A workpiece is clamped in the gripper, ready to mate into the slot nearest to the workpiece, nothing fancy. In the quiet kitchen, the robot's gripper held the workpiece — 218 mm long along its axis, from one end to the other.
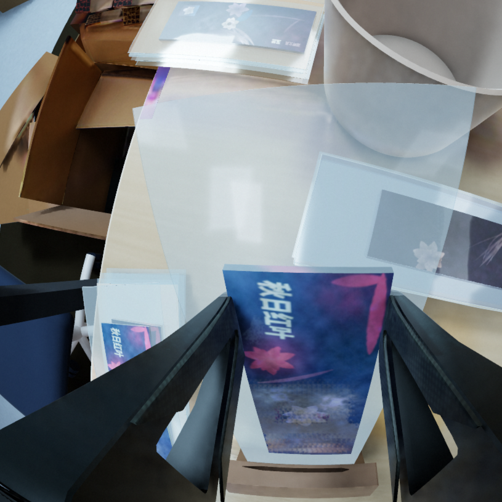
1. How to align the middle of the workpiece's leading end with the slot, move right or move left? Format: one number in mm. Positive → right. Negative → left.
-4

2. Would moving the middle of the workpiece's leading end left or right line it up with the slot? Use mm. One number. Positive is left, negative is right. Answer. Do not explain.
+4

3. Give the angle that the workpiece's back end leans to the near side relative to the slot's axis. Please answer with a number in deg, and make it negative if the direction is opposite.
0

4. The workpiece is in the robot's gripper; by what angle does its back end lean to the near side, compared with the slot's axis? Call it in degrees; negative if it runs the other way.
0

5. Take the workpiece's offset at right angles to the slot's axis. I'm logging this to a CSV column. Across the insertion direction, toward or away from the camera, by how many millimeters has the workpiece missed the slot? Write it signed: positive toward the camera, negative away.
-2

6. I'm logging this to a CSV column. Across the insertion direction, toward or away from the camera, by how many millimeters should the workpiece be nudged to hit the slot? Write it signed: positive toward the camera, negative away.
2

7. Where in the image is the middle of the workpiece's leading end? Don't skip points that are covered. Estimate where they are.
(300, 464)

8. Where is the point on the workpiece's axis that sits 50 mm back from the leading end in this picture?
(300, 438)

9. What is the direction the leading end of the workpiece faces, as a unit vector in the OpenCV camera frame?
[0.00, 0.88, 0.48]

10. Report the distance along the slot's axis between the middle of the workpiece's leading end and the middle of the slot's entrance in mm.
Can't tell exactly at this size: roughly 0 to 16 mm. A closer look would settle it.

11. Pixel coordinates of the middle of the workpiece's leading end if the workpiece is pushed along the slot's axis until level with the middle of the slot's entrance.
(300, 467)
